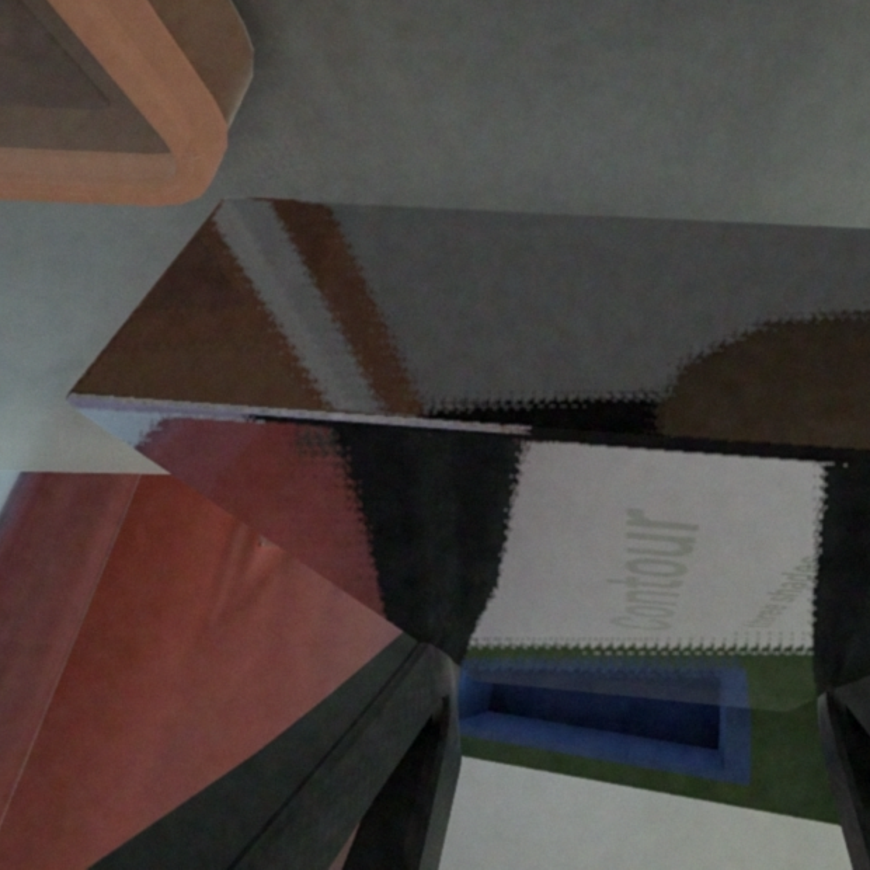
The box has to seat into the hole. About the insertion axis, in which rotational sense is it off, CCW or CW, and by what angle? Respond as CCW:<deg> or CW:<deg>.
CCW:3

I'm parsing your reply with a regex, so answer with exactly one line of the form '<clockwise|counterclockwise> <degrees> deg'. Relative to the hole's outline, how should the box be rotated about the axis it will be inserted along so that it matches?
clockwise 3 deg

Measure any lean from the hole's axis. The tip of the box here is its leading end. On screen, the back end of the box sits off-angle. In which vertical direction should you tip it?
Down

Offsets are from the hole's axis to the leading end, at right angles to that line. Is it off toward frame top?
Yes

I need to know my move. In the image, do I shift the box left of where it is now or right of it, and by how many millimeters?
Left of it, 12.0 mm

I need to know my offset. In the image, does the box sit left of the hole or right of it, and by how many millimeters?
Right of it, 12.0 mm

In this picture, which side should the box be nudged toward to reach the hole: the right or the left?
It should be nudged toward the left.

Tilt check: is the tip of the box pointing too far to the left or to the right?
left
